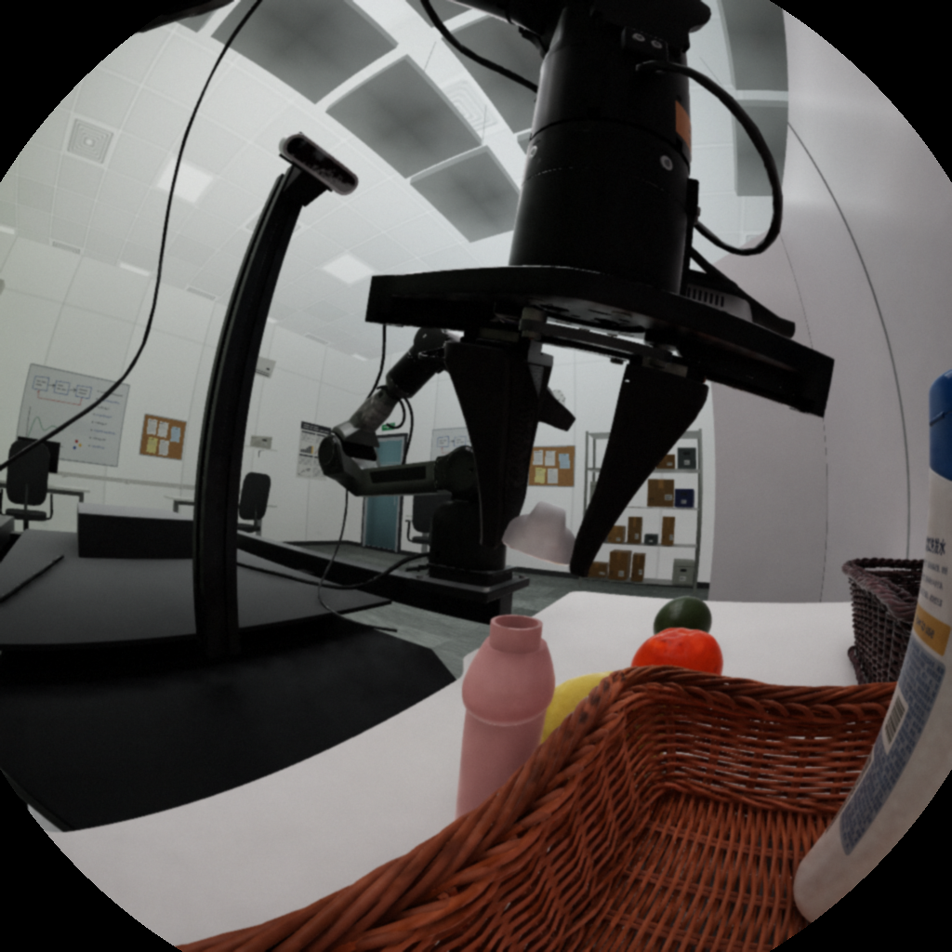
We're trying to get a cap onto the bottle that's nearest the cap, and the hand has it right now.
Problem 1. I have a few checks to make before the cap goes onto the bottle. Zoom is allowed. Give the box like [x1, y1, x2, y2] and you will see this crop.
[440, 430, 640, 630]
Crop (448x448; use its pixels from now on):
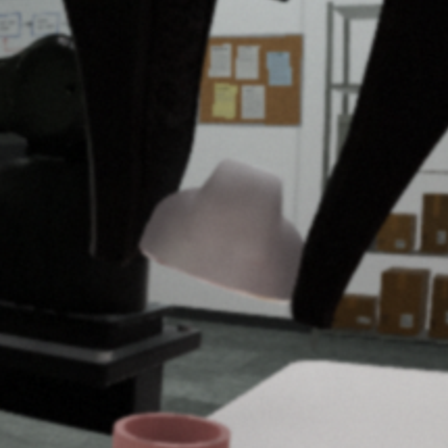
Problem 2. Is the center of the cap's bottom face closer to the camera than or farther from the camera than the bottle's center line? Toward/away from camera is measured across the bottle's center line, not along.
farther
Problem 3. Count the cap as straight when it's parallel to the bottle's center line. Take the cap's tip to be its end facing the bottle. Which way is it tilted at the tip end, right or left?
left
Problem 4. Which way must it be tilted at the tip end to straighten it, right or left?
right
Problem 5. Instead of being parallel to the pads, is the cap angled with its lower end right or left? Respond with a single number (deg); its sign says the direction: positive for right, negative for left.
-2
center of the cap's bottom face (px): (216, 275)
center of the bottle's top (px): (172, 429)
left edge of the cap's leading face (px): (136, 248)
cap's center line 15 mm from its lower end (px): (245, 191)
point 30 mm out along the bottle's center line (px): (184, 247)
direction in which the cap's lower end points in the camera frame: [-0.32, 0.95, -0.02]
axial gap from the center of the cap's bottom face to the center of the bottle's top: 25 mm
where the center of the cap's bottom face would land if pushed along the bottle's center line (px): (205, 418)
